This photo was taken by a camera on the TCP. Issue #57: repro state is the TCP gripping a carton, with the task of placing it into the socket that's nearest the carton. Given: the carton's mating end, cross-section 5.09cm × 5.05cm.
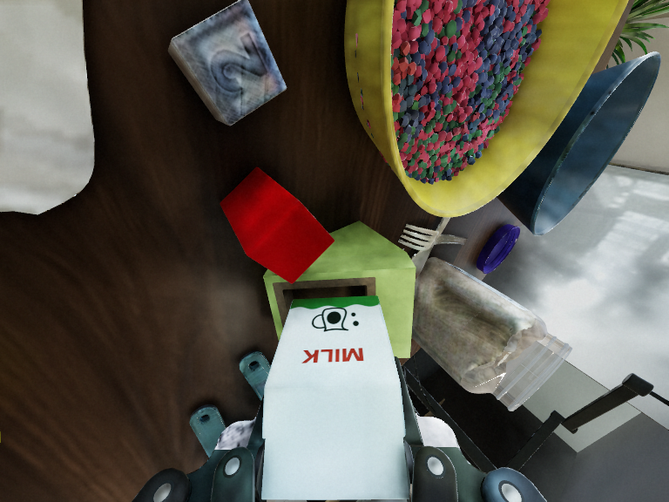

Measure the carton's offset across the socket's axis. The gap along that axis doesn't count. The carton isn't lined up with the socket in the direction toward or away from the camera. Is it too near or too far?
Too near
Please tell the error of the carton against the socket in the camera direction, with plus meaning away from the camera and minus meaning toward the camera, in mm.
-3 mm
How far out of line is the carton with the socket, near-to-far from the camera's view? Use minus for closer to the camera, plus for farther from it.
-3 mm
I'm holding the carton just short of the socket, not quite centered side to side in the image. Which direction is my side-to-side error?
Rightward.
